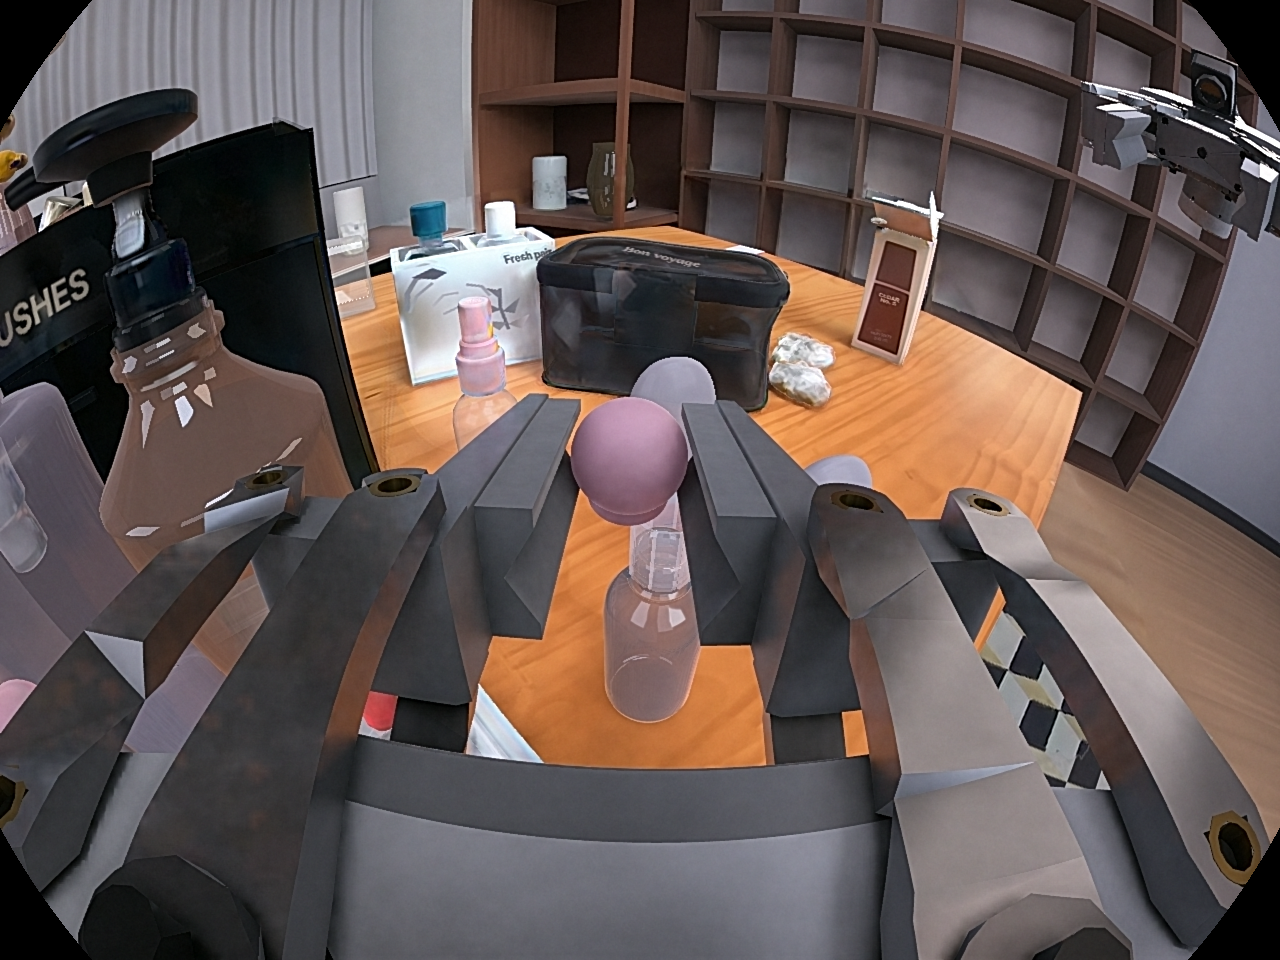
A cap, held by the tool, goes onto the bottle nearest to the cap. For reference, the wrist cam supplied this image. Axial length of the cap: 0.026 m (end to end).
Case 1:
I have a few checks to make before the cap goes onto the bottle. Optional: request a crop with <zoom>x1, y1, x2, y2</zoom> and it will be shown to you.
<zoom>500, 320, 760, 580</zoom>
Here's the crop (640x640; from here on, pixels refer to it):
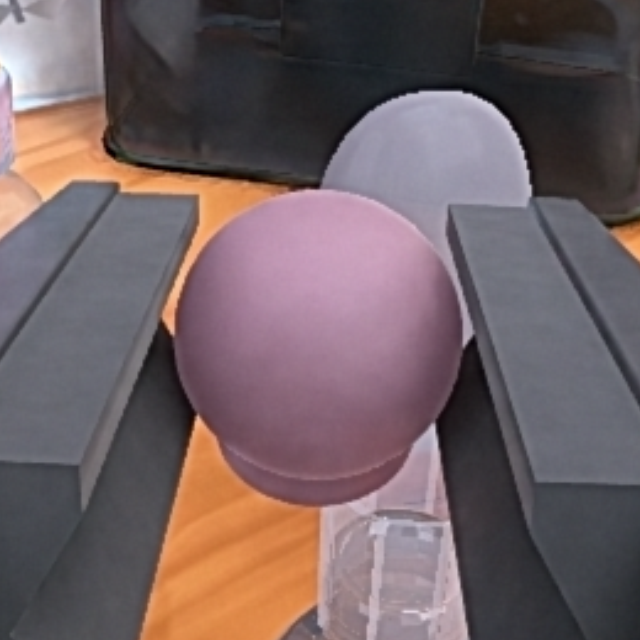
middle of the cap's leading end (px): (315, 424)
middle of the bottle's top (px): (411, 468)
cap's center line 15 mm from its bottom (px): (318, 319)
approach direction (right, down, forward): [-0.04, 0.78, 0.63]
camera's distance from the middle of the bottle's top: 12.3 cm
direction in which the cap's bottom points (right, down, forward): [-0.04, 0.62, 0.78]
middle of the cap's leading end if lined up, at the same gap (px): (416, 426)
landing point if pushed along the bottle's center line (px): (313, 465)
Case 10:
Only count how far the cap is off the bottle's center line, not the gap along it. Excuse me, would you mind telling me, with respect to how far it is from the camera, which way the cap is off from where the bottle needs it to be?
Too near the camera
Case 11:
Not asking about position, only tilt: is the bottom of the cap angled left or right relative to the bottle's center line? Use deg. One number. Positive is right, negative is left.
0
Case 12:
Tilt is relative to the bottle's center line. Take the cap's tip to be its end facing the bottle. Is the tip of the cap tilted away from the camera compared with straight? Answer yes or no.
yes
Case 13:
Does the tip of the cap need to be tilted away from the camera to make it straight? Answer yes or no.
no
